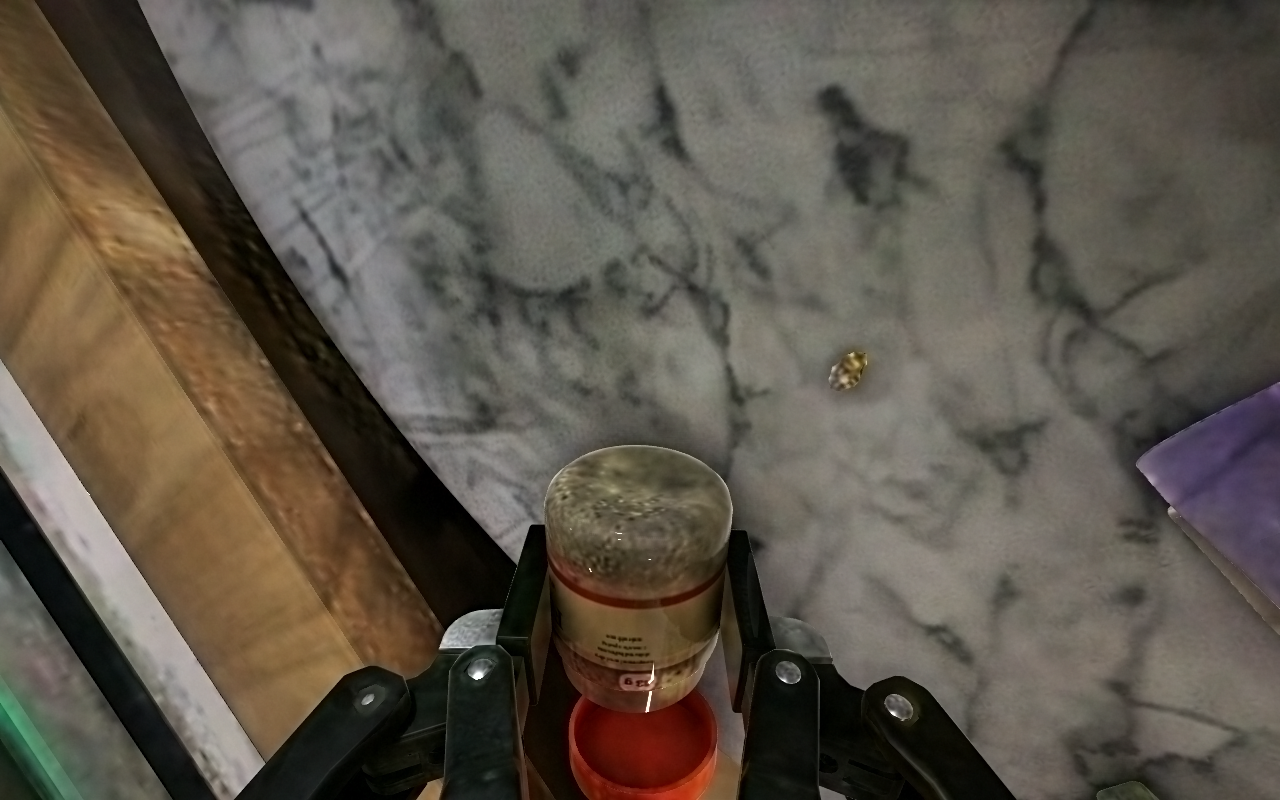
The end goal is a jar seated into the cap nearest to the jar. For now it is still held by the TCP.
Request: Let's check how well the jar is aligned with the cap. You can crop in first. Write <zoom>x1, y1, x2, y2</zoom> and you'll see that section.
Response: <zoom>400, 260, 940, 800</zoom>
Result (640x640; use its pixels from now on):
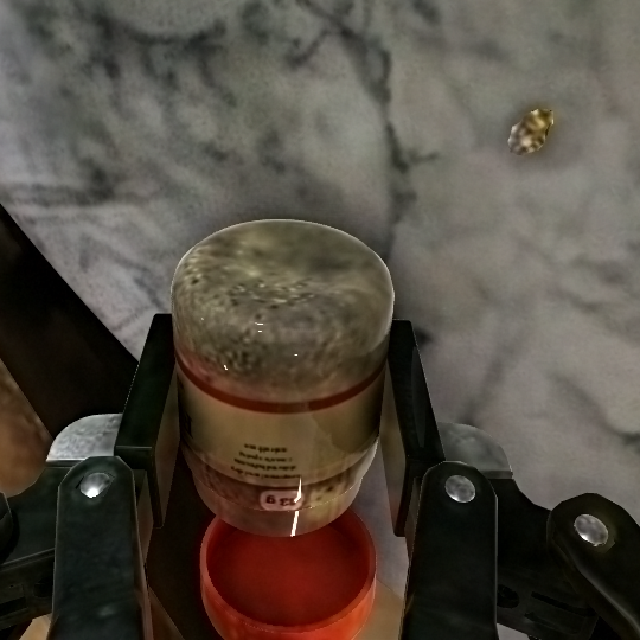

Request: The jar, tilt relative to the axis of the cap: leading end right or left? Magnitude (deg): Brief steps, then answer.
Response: Leading end at (277,459)
50 mm back along its center line: (283,275)
If it were straight, that would be at (279,260)
The difference has a component of 5.1 px right
At about 4.82 px/mm, that's 5.1 / 4.82 = 1.1 mm
Its back end leans asin(1.1 / 50) = 1° that way, so its leading end points left
=> 1° left

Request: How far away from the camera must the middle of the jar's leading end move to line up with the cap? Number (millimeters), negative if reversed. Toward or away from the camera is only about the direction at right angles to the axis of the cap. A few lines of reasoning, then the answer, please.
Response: Leading end at (277,459), cap at (288,549)
Gap along the axis ≈ 27.5 mm
Pushed straight in, it lands at (276,554)
Its miss has a component of 5.2 px towards the camera
Scale that way ≈ 3.44 px/mm
Offset = 5.2 / 3.44 = 1.5 mm
=> 1.5

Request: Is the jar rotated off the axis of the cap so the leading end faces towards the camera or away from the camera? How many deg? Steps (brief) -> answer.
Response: If it were straight, the jar would be seen about 50° from end-on
It's seen about 43° from end-on
Its back end leans 50 - 43 = 7° towards the camera, so its leading end points away from the camera
=> 7° away
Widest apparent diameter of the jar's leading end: 171 px
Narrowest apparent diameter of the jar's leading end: 138 px
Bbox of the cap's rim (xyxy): [205, 489, 371, 626]
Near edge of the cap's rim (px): (288,627)
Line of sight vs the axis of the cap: 44°
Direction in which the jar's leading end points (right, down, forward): [-0.03, 0.92, 0.39]
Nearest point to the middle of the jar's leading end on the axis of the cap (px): (289,454)
